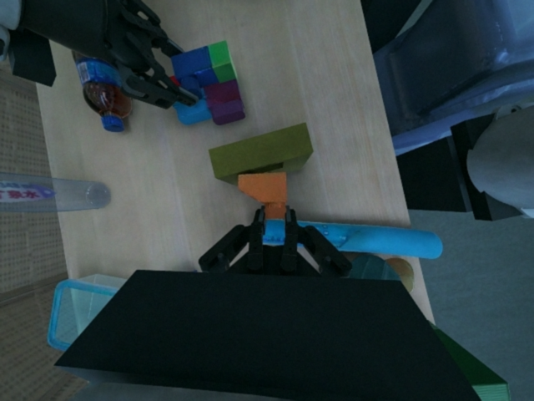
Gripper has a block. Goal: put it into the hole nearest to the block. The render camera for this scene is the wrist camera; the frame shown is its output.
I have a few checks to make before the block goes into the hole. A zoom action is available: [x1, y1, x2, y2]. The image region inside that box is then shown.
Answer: [210, 130, 310, 230]
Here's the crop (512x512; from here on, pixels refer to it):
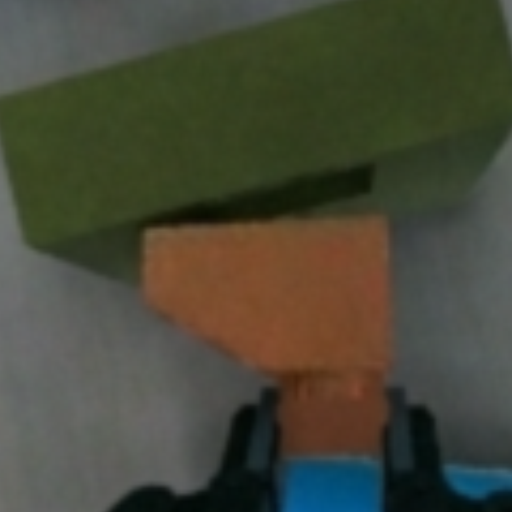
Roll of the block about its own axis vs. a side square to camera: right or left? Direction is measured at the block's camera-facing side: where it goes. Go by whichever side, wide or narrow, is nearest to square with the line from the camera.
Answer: left
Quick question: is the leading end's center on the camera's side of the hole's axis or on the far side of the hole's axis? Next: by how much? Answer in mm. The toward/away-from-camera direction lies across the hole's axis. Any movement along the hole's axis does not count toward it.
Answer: Can't tell exactly from this view: somewhere between 16 mm to the camera's side and 6 mm to the far side. A closer look or another angle would help.
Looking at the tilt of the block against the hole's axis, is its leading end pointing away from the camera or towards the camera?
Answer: away
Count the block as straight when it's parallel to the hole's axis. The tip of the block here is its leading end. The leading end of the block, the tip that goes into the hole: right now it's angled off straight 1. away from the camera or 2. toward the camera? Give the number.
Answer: 1
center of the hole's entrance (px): (260, 208)
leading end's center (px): (269, 239)
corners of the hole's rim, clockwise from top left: (132, 227), (375, 162), (371, 192), (163, 247)
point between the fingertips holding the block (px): (333, 429)
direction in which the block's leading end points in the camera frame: [-0.03, -0.99, 0.15]
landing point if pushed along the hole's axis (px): (259, 199)
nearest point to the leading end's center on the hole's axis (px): (269, 246)
